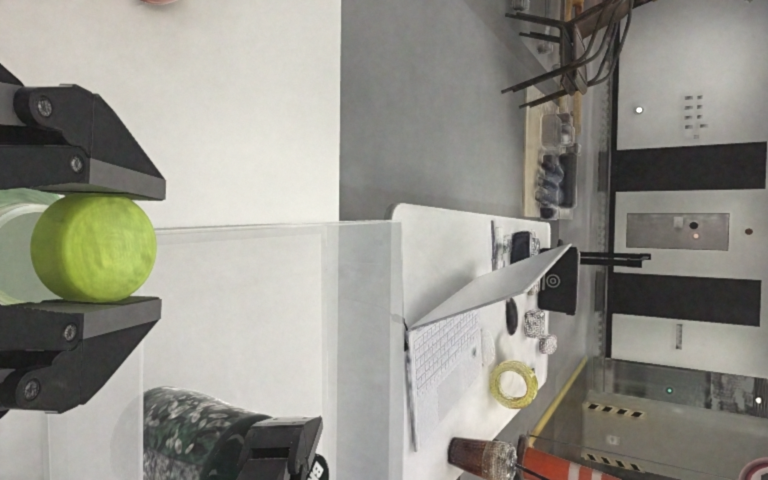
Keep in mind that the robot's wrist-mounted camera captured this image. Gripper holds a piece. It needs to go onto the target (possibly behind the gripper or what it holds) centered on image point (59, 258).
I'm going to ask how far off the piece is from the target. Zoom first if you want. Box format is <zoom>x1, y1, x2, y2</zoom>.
<zoom>0, 170, 210, 380</zoom>
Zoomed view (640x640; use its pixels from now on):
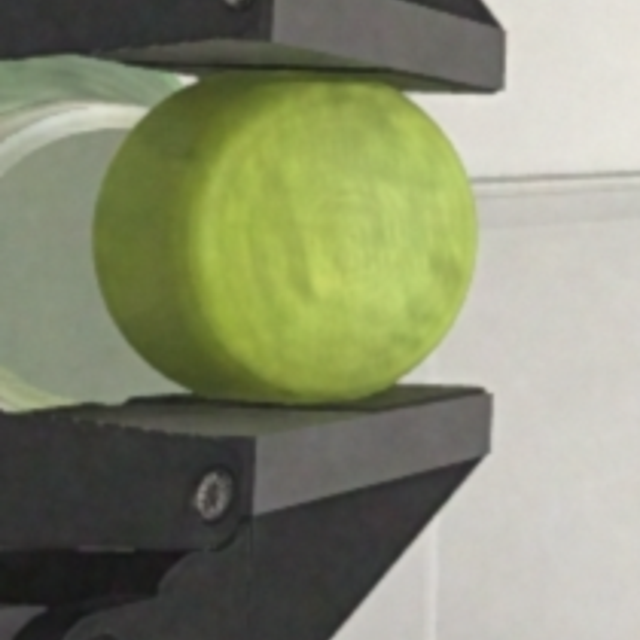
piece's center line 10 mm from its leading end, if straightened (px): [329, 239]
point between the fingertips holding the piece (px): [368, 237]
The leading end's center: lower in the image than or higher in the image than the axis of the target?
higher
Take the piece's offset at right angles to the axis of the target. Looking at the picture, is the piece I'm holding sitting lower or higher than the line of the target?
higher
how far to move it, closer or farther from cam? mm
closer, 5 mm
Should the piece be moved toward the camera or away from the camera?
toward the camera
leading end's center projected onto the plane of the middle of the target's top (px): [239, 234]
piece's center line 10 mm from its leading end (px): [338, 237]
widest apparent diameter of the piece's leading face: 334 px
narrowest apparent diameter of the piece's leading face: 317 px
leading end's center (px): [264, 236]
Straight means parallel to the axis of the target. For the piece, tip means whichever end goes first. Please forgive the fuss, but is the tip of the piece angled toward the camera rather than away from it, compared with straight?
Yes
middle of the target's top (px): [180, 270]
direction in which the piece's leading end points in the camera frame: [-0.91, 0.00, 0.41]
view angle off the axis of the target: 28°
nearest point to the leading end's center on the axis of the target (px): [205, 272]
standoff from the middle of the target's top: 4 mm
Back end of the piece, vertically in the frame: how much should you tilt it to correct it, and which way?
2°, down
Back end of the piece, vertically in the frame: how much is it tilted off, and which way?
2°, up
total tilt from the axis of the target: 5°
